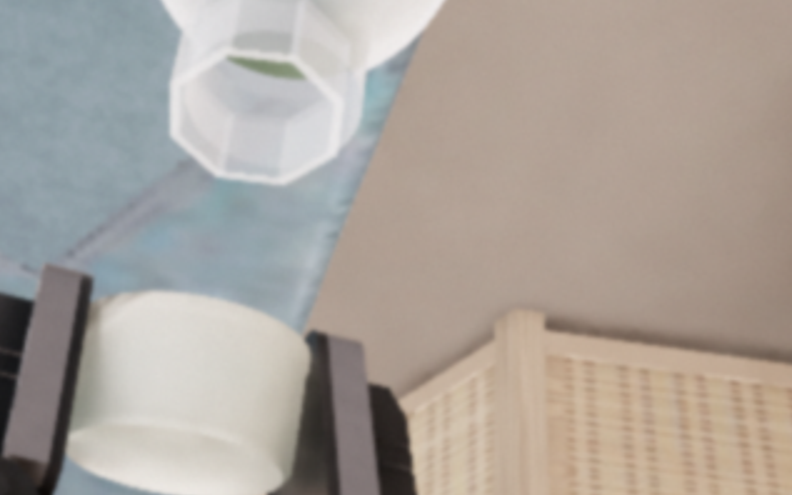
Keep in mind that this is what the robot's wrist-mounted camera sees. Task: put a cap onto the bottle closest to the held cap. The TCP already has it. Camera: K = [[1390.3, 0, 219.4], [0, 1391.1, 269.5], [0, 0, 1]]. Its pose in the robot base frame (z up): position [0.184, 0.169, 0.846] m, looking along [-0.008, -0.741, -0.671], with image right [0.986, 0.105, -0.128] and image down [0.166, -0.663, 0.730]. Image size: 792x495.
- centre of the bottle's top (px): (255, 119)
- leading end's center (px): (192, 342)
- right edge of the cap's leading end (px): (309, 362)
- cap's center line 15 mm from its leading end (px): (175, 449)
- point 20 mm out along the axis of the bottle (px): (238, 218)
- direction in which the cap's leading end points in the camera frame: [0.15, -0.89, 0.42]
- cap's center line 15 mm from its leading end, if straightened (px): (176, 433)
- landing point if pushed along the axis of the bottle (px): (222, 181)

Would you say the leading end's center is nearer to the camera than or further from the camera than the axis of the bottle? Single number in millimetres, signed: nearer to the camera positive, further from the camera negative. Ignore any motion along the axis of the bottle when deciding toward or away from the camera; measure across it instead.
-13.3

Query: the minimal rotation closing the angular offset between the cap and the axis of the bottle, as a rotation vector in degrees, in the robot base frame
[-17, 0, 0]

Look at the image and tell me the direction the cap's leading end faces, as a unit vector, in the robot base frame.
[-0.01, 0.29, -0.96]

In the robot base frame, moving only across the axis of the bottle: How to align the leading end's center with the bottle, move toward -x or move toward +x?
+x

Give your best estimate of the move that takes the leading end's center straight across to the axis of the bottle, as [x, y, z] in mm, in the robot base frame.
[3.3, 13.2, 0.0]

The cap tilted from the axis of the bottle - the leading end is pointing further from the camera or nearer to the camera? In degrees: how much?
nearer, 17°

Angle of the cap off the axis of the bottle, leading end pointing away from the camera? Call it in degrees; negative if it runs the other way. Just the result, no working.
-17
